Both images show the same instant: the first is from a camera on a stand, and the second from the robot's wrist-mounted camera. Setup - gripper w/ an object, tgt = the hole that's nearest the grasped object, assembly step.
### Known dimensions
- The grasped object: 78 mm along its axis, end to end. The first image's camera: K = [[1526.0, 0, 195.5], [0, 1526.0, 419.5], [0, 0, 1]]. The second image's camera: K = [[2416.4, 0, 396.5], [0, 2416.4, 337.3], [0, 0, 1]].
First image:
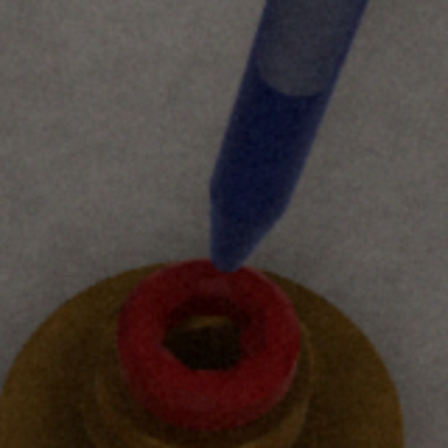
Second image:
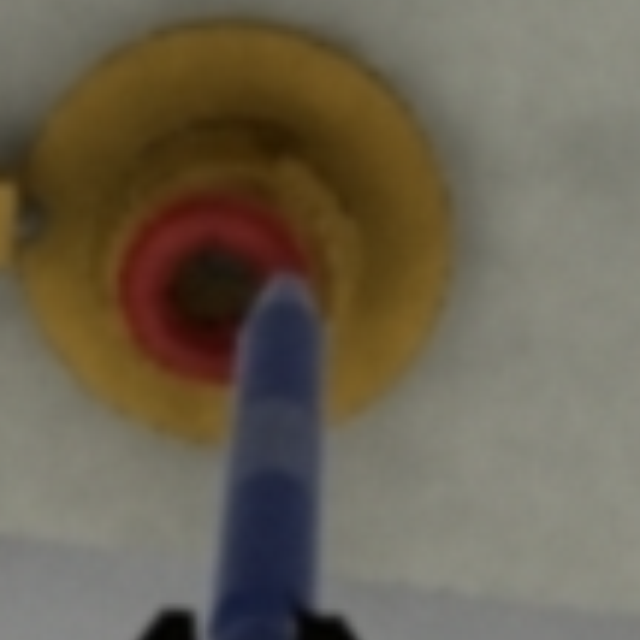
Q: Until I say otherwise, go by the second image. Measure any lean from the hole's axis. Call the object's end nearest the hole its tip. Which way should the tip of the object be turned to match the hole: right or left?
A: Right

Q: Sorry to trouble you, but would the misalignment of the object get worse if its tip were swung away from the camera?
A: No

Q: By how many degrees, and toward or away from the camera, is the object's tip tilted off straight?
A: 7 degrees, toward the camera.

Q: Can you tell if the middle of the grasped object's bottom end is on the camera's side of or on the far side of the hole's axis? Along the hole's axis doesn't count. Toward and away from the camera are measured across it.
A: camera's side
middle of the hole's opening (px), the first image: (209, 325)
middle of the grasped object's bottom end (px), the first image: (226, 259)
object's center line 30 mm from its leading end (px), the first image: (299, 48)
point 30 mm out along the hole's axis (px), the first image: (221, 115)
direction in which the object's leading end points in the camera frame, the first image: [-0.18, 0.48, 0.86]
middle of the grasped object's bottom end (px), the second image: (287, 288)
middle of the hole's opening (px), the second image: (212, 296)
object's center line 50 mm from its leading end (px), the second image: (266, 574)
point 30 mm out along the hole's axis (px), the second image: (172, 400)
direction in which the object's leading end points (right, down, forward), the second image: [-0.01, -0.44, 0.90]
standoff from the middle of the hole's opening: 0.14 cm
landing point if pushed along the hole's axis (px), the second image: (288, 284)
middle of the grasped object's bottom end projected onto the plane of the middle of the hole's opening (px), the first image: (225, 267)

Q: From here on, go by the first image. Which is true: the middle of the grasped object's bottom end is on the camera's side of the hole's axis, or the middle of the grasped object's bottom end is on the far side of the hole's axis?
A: far side

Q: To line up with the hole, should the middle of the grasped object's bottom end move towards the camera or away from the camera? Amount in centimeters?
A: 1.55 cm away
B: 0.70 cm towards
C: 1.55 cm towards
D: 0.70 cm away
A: B
